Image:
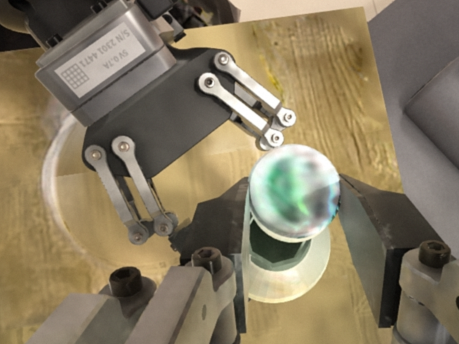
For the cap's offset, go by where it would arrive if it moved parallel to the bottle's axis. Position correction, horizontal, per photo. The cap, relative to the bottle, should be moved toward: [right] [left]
Left
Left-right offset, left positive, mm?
-4.9 mm
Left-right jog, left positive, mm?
4.9 mm
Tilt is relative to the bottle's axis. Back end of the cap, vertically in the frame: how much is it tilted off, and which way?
3.1°, up
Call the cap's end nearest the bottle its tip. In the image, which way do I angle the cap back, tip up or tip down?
Tip up
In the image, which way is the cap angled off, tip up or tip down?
Tip down
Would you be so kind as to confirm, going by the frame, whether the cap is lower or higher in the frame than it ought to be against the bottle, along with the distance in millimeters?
Higher, 11.2 mm
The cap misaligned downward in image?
No
